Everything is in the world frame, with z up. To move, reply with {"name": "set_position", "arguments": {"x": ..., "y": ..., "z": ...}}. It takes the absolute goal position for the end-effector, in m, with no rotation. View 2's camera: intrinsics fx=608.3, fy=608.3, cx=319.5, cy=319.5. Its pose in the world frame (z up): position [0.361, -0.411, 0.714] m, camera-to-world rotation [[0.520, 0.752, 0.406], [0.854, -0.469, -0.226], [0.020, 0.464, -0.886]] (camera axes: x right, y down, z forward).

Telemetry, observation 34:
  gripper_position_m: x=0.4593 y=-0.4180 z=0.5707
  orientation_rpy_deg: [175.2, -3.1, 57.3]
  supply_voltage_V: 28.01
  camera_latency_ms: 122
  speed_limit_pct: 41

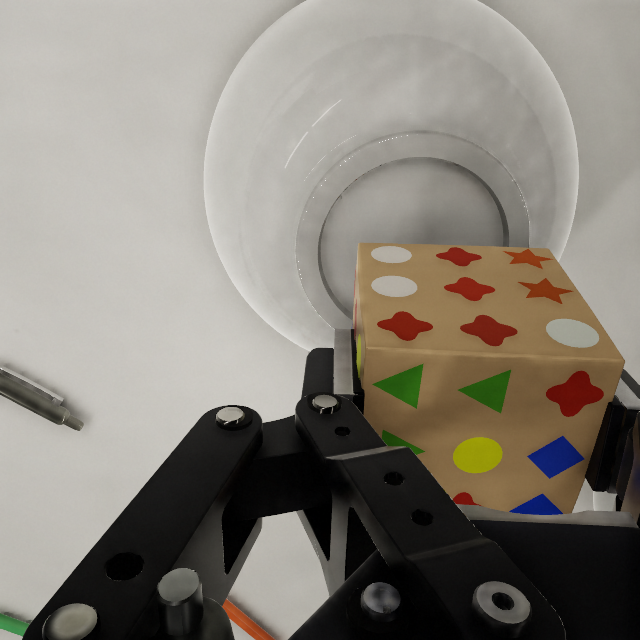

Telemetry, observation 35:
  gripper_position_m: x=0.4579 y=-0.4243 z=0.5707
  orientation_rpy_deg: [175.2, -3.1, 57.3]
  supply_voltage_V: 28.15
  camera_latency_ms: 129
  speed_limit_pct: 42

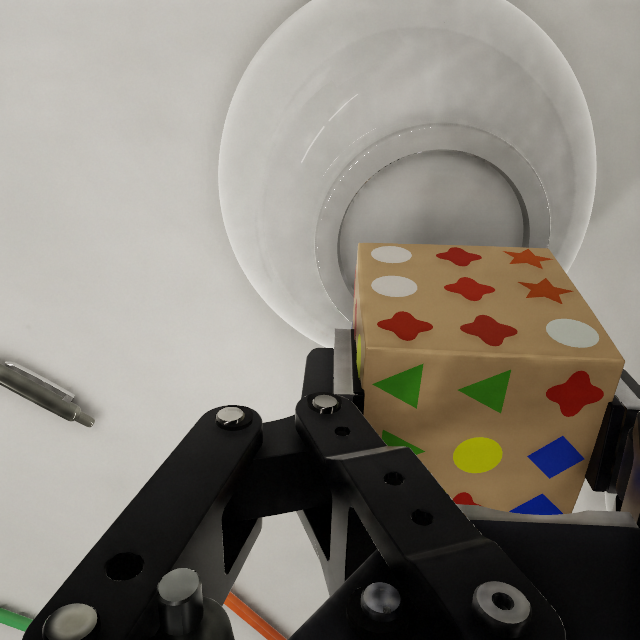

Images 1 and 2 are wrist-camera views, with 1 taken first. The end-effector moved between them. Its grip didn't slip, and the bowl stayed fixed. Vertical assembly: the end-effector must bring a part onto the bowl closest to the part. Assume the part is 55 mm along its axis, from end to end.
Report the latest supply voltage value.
28.15 V
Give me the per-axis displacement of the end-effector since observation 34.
x=-0.0014 y=-0.0063 z=0.0000
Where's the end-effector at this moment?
x=0.4579 y=-0.4243 z=0.5707
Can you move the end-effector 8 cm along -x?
{"name": "set_position", "arguments": {"x": 0.3779, "y": -0.4243, "z": 0.5707}}
